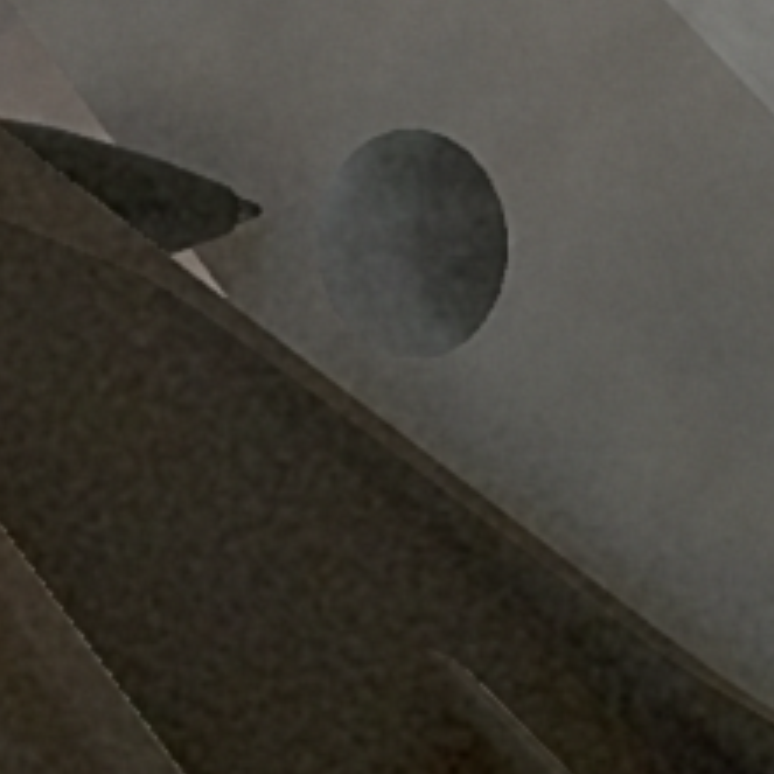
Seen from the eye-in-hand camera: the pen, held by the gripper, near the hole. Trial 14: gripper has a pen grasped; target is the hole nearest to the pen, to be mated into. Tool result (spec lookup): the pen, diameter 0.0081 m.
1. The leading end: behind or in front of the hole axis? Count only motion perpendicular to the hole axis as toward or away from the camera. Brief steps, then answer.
Leading end at (257, 210), hole at (409, 243)
Gap along the axis ≈ 0.8 mm
Pushed straight in, it lands at (266, 210)
Its miss has a component of 143.4 px away from the viewer
Scale that way ≈ 16.8 px/mm
Offset = 143.4 / 16.8 = 8.5 mm
Final answer: behind
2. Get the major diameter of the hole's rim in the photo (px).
233
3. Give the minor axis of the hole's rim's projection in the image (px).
190
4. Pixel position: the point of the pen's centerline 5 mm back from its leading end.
(190, 209)
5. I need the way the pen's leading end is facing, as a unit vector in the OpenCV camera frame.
[0.70, 0.09, 0.71]
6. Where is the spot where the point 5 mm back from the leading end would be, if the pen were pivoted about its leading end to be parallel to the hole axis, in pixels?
(192, 208)
